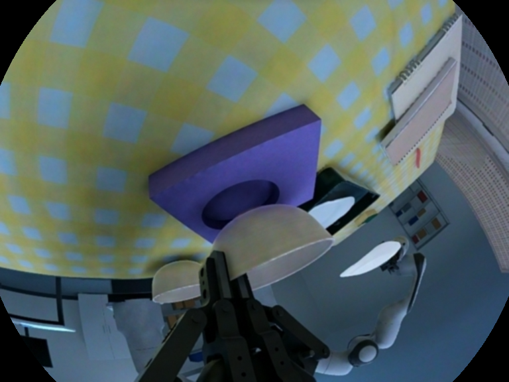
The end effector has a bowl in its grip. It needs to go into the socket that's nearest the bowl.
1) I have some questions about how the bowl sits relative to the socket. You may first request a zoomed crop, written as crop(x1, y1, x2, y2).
crop(170, 130, 340, 300)
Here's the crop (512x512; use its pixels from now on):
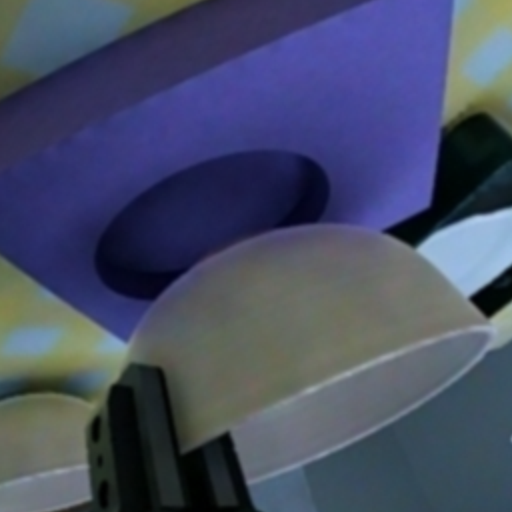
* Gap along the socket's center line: 14.8 mm
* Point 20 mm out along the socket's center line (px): (238, 285)
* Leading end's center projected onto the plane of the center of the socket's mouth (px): (231, 236)
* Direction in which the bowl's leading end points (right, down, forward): [-0.37, -0.74, 0.56]
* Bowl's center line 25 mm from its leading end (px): (276, 336)
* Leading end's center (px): (247, 271)
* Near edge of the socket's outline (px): (185, 168)
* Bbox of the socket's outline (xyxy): [94, 150, 329, 300]

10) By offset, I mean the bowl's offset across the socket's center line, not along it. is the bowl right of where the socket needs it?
yes

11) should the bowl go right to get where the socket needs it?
no
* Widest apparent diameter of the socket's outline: 250 px
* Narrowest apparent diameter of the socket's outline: 125 px

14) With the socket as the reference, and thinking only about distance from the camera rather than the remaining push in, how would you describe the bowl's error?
Further from the camera than the target

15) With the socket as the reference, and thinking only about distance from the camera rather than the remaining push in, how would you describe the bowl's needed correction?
Closer to the camera

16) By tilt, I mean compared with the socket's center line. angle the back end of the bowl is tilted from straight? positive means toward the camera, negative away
+2°

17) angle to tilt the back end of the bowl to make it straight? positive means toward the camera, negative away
-2°
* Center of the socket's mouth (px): (216, 236)
